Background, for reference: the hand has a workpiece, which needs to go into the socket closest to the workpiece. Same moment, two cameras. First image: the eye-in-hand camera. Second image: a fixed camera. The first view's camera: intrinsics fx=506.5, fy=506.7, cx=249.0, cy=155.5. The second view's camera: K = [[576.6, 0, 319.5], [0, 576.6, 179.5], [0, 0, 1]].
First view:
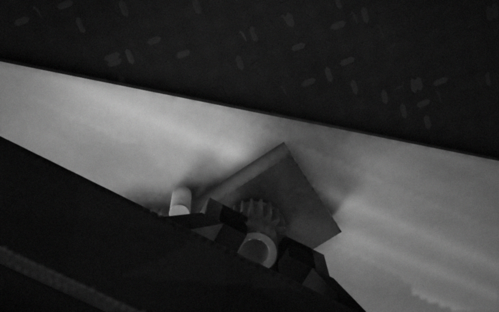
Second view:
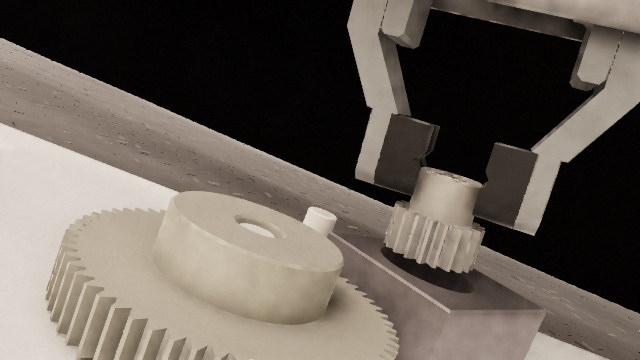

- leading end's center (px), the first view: (254, 227)
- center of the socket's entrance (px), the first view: (254, 231)
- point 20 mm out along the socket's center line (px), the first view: (259, 256)
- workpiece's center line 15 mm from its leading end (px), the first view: (254, 245)
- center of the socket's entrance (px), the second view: (426, 268)
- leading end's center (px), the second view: (427, 254)
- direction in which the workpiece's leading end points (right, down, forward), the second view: [-0.26, 0.95, 0.16]
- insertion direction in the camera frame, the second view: [-0.36, 0.92, 0.15]
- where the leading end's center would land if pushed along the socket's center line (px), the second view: (423, 264)
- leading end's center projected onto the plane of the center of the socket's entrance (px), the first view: (253, 224)
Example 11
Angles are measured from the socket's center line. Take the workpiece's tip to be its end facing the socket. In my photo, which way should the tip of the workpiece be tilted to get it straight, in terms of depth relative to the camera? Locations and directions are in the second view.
Toward the camera
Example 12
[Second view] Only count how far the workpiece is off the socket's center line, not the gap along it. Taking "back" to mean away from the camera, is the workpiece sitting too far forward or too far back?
too far back
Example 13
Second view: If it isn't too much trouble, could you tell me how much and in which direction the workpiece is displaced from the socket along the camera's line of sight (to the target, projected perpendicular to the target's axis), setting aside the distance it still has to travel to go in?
3 mm away from the camera
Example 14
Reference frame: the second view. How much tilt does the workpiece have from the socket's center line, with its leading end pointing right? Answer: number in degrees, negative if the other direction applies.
5.4
